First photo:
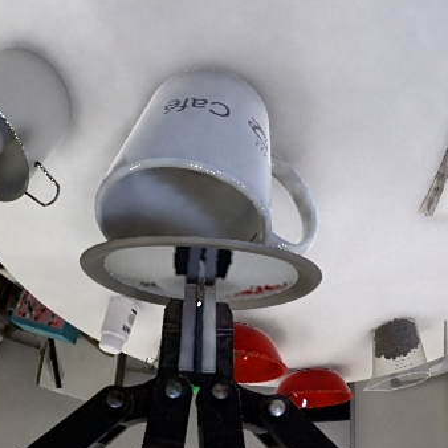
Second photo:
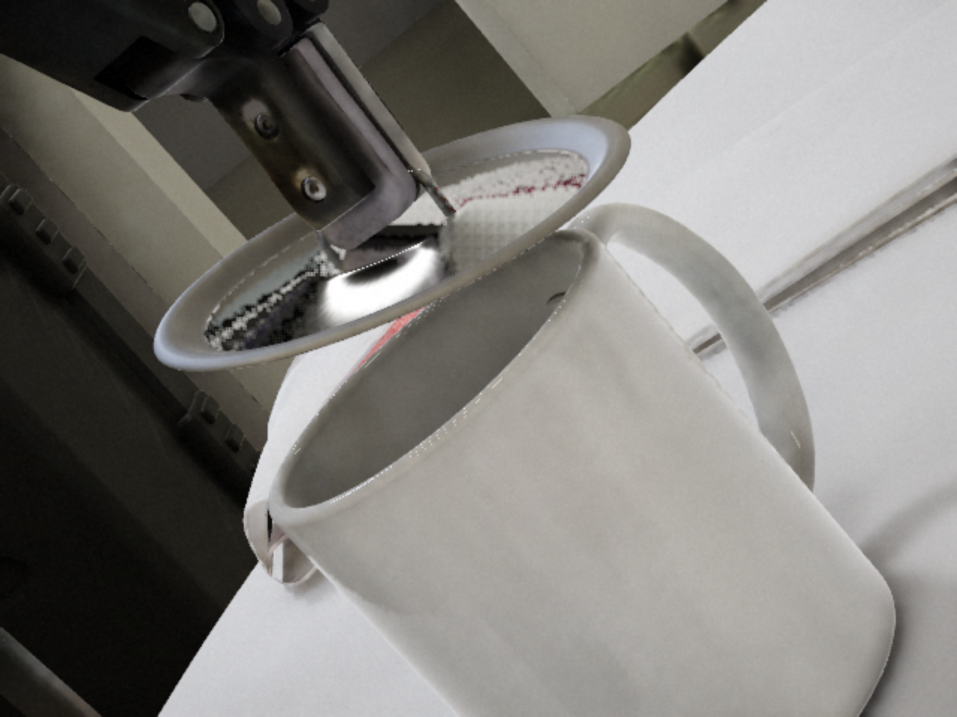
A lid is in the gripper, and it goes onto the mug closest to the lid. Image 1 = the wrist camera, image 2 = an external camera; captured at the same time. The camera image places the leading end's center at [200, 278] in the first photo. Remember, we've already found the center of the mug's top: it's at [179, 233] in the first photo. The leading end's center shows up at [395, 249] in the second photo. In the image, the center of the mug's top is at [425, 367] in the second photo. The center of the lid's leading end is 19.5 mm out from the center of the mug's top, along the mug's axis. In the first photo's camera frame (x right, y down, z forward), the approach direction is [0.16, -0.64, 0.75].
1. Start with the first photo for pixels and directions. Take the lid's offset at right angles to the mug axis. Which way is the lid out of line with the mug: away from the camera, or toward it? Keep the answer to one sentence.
It is out of line away from the camera.
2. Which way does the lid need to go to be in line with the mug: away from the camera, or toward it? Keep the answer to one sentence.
It needs to go toward the camera.
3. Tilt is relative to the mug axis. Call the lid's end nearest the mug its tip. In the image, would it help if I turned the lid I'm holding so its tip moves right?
Yes
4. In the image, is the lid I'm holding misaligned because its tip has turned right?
No
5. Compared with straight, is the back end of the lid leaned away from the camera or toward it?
Away from the camera
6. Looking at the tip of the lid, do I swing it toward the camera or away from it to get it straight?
Away
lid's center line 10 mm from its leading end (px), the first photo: [198, 301]
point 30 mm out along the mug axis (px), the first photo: [164, 290]
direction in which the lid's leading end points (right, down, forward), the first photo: [0.08, -0.82, 0.56]
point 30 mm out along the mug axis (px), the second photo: [322, 251]
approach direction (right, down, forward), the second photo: [0.64, 0.73, 0.26]
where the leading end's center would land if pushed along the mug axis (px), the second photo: [460, 323]
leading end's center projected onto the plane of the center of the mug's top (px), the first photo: [206, 243]
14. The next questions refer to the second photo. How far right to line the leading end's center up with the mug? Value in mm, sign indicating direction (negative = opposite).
-10.6
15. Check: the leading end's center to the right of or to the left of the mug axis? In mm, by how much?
right, 10.6 mm
